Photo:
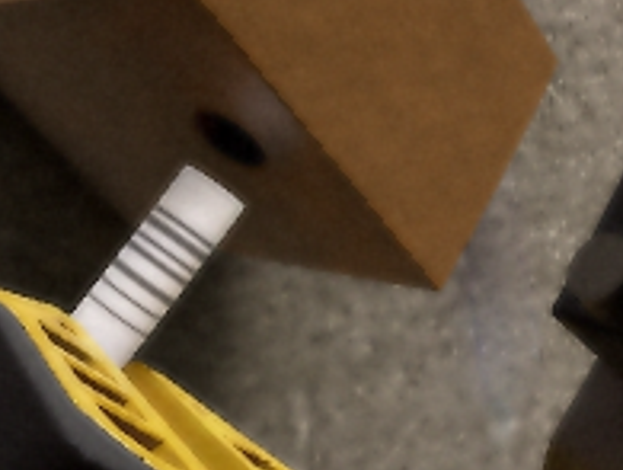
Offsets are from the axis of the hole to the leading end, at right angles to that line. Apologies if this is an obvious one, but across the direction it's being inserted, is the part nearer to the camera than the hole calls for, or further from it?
nearer
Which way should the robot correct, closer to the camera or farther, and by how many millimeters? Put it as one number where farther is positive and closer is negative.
+5 mm
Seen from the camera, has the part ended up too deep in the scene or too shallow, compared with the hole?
Too shallow
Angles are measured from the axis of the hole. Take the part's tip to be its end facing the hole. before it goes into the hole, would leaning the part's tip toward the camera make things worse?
yes
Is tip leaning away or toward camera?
toward
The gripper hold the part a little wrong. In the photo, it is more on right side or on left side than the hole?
Right side
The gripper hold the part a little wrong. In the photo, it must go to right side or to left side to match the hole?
Left side
